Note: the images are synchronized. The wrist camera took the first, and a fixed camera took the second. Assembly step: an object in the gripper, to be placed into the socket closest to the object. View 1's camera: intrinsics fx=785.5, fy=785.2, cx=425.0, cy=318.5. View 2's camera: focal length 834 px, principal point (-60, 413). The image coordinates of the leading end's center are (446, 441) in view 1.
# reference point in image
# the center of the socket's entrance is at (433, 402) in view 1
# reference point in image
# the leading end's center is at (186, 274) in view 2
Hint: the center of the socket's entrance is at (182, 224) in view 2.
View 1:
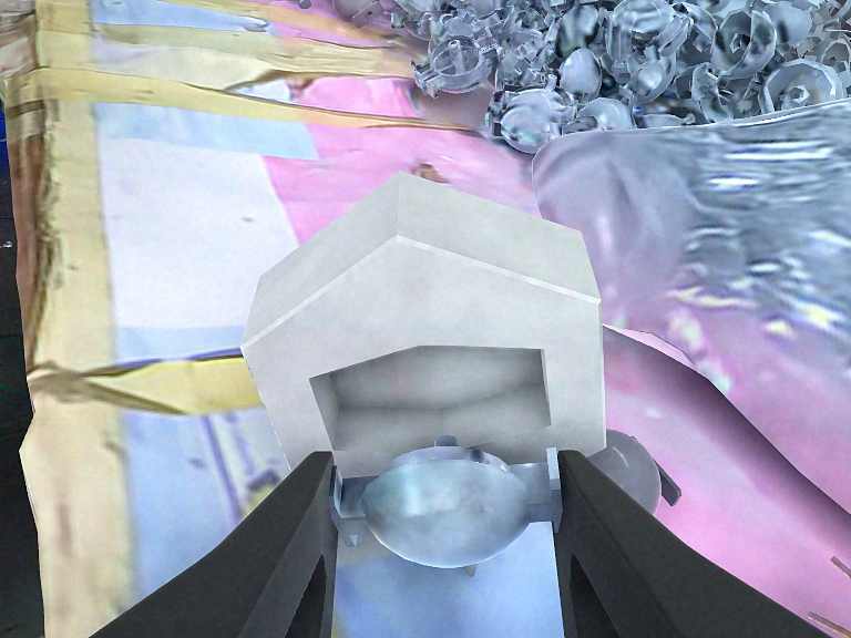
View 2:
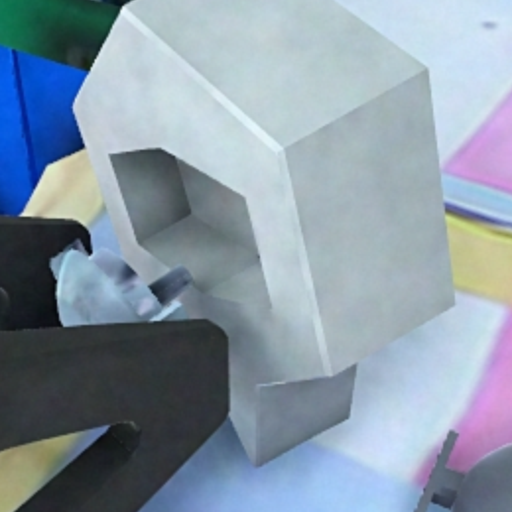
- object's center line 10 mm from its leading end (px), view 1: (447, 500)
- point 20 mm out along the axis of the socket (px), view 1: (434, 511)
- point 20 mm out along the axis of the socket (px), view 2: (55, 295)
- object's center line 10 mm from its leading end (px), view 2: (127, 317)
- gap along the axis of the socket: 2.0 mm
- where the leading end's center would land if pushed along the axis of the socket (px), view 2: (198, 267)
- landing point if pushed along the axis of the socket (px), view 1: (446, 431)
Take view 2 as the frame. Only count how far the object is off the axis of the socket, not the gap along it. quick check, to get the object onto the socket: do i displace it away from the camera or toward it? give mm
toward the camera, 2.2 mm
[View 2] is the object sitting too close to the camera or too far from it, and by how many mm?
too far from the camera, 2.2 mm
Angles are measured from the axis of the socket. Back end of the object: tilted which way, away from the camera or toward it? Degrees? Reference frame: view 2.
Away from the camera, 6.1°
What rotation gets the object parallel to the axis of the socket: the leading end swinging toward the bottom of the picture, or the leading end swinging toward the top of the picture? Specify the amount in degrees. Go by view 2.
7.0° down
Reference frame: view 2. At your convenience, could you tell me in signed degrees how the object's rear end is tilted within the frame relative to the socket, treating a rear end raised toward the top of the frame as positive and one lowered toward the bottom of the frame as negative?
-7.0°
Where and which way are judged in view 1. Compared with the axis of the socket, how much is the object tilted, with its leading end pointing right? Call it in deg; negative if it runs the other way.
0.8
